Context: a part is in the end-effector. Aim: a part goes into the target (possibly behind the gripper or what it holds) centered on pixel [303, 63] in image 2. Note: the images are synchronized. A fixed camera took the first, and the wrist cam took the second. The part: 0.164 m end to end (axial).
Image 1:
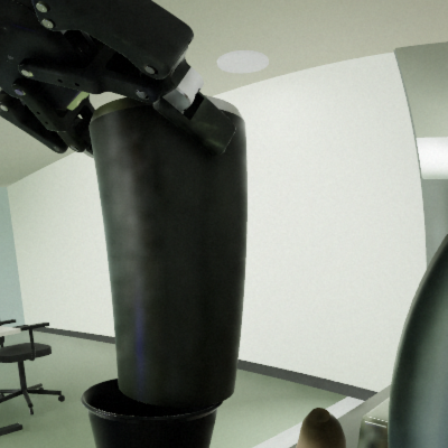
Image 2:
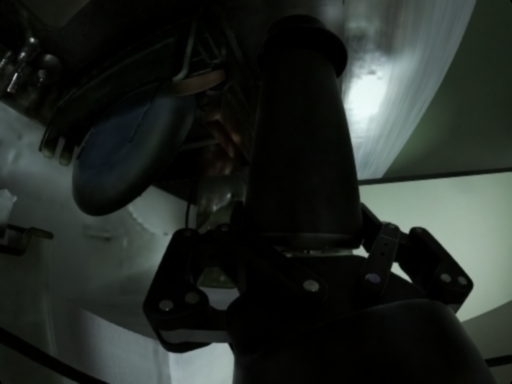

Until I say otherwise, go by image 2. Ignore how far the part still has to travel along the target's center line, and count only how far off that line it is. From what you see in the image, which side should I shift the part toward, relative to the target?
The right

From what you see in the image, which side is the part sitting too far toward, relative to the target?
The left

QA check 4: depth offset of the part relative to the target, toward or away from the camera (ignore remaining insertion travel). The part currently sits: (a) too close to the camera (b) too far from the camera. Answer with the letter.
b

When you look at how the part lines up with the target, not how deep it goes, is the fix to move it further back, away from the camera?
No

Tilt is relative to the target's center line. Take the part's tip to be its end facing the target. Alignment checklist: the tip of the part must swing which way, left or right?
left

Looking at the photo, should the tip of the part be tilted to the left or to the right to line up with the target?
To the left.

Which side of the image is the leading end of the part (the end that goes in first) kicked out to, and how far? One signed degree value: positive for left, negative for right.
-4°
